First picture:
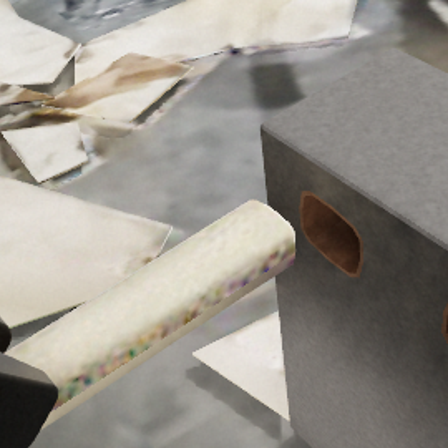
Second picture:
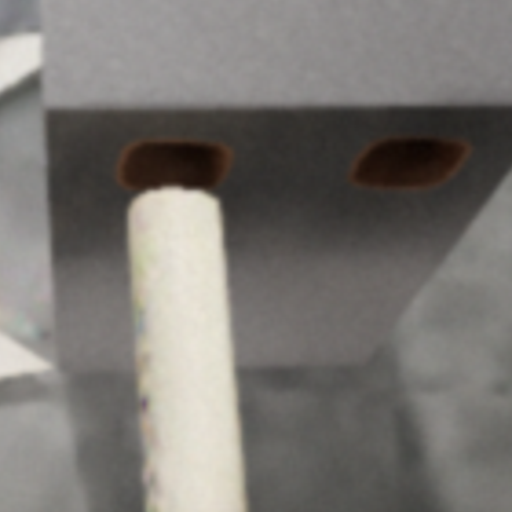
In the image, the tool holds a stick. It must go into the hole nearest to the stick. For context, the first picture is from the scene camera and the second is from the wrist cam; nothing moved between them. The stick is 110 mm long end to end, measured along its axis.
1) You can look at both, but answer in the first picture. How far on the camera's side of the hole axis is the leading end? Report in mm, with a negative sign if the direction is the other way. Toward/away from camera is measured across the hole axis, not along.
4.3
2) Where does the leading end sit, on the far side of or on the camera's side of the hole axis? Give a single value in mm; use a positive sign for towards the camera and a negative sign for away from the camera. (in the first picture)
4.3
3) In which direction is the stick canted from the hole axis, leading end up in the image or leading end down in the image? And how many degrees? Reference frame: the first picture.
up, 1°
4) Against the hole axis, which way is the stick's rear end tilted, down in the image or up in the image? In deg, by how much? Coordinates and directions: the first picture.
down, 1°
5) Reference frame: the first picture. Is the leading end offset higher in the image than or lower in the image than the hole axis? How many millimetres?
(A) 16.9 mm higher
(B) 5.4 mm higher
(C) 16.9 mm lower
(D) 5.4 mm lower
B
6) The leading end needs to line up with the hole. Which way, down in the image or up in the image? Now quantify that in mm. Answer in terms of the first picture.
down, 5.4 mm
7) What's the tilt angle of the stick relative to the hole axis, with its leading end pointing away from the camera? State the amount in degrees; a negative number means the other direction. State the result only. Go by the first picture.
0
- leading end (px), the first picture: (278, 227)
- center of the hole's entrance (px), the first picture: (330, 234)
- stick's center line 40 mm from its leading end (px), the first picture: (64, 364)
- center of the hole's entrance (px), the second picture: (174, 167)
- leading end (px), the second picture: (172, 202)
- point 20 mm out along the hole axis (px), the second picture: (182, 303)
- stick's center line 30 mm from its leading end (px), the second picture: (189, 430)
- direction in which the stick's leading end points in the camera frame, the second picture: [-0.05, -0.96, 0.27]
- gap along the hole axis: 9.3 mm
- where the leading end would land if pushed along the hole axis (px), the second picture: (168, 138)
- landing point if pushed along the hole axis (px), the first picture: (323, 199)
